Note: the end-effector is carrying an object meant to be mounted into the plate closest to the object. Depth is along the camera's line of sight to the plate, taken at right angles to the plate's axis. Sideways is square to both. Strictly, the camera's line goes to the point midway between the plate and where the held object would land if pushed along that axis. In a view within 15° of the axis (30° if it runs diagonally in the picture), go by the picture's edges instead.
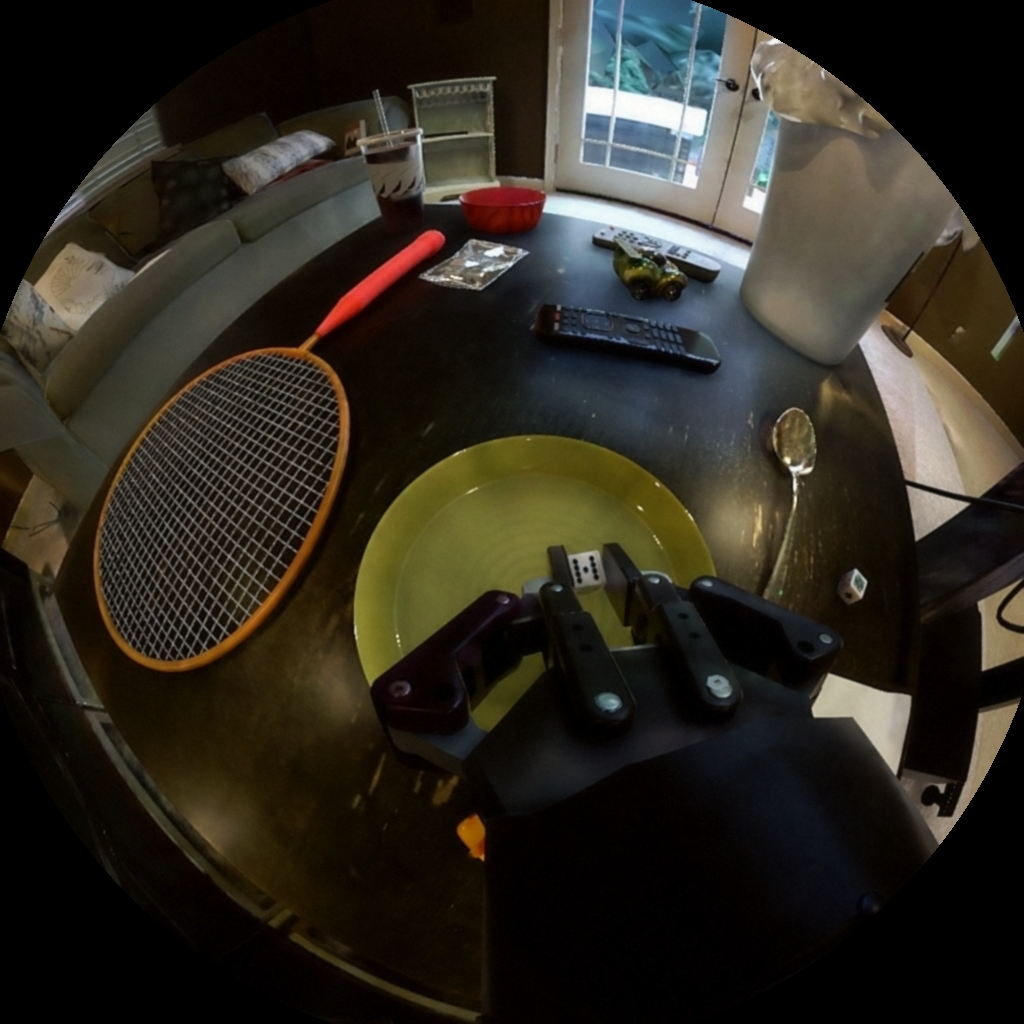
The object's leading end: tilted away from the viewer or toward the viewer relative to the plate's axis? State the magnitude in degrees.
0°
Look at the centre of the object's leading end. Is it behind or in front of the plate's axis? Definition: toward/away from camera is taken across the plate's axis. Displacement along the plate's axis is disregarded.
behind
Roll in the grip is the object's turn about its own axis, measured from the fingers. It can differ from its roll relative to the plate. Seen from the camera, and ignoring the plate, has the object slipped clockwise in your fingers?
No
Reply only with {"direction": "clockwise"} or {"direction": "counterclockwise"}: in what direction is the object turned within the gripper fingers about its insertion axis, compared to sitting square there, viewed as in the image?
{"direction": "counterclockwise"}
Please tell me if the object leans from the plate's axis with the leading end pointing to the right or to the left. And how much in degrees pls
right, 1°
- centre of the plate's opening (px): (543, 595)
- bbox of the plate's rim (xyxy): [363, 442, 712, 784]
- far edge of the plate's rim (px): (605, 456)
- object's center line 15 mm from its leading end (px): (585, 570)
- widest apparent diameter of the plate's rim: 351 px
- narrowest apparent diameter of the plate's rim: 339 px
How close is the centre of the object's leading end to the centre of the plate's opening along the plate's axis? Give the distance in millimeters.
Can't tell exactly when looking along the axis: roughly 1 to 19 mm. A side view would settle it.
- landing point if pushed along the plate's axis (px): (579, 582)
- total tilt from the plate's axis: 1°
